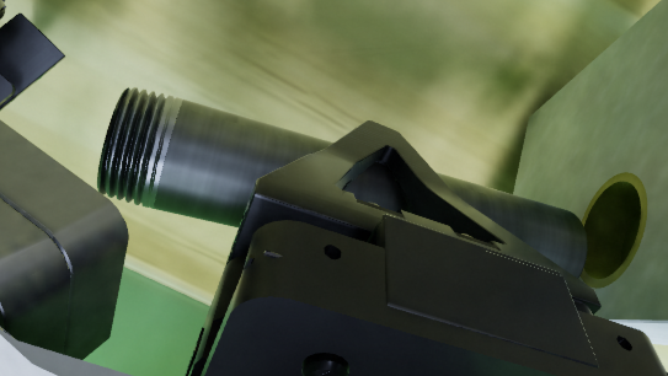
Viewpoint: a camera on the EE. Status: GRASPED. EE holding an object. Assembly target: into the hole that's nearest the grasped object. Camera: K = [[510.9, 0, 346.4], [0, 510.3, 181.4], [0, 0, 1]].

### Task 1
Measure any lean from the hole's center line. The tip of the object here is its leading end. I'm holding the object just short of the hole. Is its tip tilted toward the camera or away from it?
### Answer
Away from the camera.

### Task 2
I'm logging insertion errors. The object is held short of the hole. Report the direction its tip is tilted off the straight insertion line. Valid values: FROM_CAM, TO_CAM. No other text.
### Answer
FROM_CAM

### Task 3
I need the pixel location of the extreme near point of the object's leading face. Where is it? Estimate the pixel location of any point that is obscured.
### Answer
(586, 263)

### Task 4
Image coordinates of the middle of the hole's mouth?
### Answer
(608, 229)

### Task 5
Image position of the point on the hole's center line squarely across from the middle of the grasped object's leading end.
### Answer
(589, 224)

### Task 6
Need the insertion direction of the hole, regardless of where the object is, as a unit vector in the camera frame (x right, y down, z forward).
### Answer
[0.96, 0.29, 0.00]

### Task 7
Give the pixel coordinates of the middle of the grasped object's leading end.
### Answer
(554, 252)

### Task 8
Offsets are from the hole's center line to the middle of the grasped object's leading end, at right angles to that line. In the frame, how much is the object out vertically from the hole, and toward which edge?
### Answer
12.8 mm, toward the bottom edge

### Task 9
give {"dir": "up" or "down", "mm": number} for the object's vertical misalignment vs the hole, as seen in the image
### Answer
{"dir": "down", "mm": 12.8}

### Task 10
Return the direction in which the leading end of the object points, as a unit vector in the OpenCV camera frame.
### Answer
[0.92, 0.25, 0.29]

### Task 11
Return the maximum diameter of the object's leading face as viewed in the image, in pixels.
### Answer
89

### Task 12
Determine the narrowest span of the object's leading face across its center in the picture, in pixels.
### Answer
62

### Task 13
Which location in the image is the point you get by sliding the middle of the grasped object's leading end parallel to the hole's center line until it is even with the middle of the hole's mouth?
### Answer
(571, 257)

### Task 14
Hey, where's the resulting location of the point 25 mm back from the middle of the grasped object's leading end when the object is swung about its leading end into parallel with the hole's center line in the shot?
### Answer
(488, 232)

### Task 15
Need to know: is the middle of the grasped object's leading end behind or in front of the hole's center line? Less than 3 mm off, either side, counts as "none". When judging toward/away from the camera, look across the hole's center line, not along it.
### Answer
Behind
